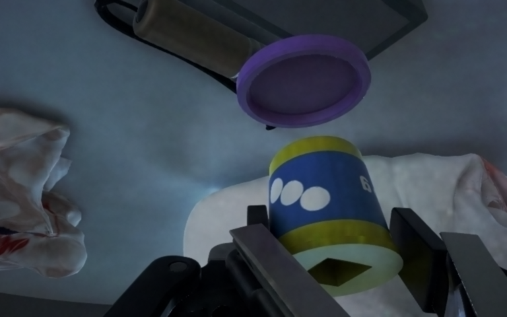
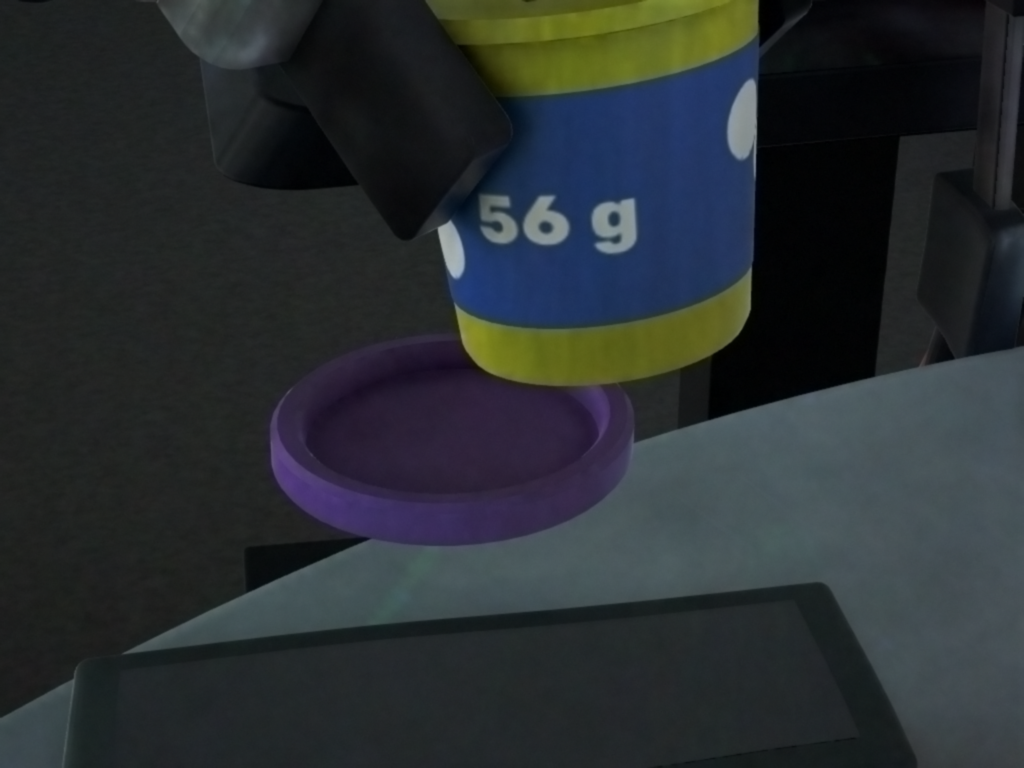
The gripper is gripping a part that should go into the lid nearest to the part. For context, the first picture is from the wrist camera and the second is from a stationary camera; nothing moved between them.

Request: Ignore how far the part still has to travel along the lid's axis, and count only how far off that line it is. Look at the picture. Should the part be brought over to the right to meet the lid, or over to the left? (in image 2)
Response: left
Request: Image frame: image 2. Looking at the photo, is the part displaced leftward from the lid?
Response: No
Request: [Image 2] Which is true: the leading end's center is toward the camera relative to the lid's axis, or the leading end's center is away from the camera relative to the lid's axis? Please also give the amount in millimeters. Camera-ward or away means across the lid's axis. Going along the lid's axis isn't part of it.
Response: toward, 12.6 mm
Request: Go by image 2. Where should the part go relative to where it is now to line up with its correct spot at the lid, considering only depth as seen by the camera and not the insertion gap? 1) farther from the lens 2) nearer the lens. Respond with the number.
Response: 1
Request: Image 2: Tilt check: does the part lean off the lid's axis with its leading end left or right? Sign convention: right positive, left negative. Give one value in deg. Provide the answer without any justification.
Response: 6.6
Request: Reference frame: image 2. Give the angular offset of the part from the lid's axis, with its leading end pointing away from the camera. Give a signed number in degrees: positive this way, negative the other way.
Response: -5.7
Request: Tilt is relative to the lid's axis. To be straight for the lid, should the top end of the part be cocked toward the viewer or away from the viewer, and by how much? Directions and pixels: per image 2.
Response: Toward the viewer, 5.7°
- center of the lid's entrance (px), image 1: (303, 93)
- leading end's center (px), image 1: (314, 164)
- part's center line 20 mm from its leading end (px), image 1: (321, 205)
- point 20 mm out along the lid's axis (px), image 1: (309, 137)
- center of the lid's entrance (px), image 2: (451, 412)
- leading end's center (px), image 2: (606, 330)
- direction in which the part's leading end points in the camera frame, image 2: [0.13, 0.92, 0.37]
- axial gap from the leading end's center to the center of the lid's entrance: 18.4 mm
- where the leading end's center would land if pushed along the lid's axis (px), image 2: (606, 454)
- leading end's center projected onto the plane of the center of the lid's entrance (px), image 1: (309, 126)
